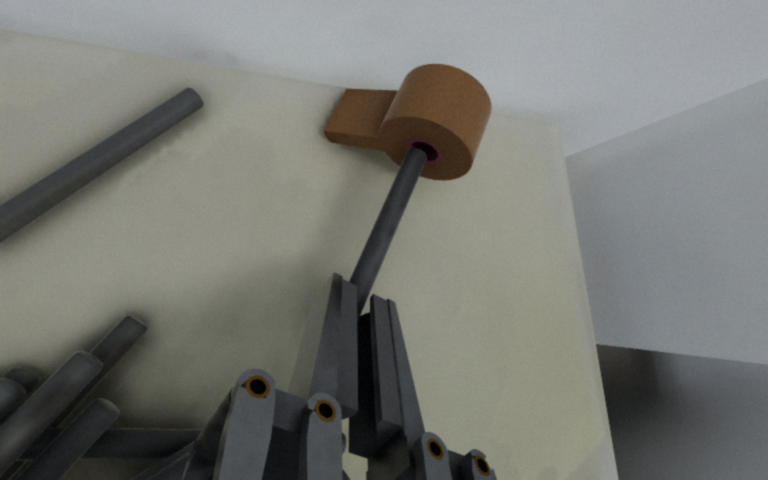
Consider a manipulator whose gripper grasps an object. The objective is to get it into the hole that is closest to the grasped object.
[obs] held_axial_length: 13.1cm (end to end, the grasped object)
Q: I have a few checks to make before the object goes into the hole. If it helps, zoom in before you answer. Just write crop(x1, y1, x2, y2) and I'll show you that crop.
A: crop(370, 100, 470, 200)
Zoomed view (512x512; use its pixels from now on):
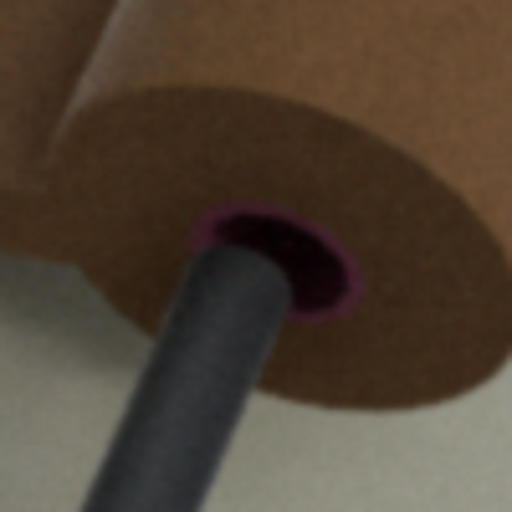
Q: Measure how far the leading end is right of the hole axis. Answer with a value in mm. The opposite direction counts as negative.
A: -3
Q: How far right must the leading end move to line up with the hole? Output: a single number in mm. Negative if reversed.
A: +3
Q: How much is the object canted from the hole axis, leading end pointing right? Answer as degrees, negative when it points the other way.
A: 0
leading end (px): (244, 270)
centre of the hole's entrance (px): (276, 264)
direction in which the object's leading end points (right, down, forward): [0.38, -0.88, 0.28]
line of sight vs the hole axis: 57 deg
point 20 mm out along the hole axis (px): (206, 426)
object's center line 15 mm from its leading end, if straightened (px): (192, 390)
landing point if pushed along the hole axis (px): (251, 255)
